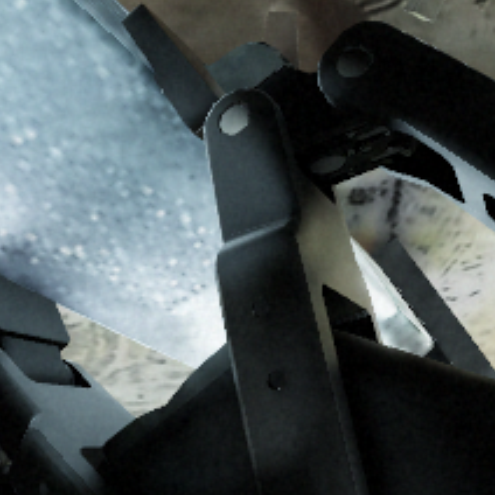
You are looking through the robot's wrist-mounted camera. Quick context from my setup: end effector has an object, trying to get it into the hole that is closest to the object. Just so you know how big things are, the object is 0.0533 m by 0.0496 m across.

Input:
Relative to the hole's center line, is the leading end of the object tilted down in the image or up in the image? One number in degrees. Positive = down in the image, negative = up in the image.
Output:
+1
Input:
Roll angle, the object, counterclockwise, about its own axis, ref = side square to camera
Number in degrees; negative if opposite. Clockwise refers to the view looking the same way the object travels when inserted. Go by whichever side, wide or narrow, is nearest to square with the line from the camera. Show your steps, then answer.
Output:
Across its leading end, its midline runs from (301, 378) to (403, 300)
Square to the camera, that would run from (313, 392) to (390, 287)
So it's rolled about 19° clockwise
So: -19
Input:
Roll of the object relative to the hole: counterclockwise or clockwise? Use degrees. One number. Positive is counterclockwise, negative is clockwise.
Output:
+1
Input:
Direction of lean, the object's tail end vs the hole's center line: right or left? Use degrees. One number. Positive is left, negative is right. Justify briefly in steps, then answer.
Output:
Leading end at (351, 340)
50 mm back along its center line: (288, 294)
If it were straight, that would be at (303, 294)
The difference has a component of 14.8 px left
At about 2.77 px/mm, that's 14.8 / 2.77 = 5.3 mm
Its tail end leans asin(5.3 / 50) = 6° that way, so its leading end points right
So: +6
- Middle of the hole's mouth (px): (372, 359)
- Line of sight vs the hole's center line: 24°
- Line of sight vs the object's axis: 32°
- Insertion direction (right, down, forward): [0.41, 0.39, 0.83]
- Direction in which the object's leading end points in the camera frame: [0.50, 0.39, 0.77]
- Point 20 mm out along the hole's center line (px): (358, 346)
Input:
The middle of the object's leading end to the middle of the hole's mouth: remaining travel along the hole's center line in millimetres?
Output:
Can't tell exactly from this far: probably 8 to 35 mm. A closer look would settle it.
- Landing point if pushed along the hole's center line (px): (371, 358)
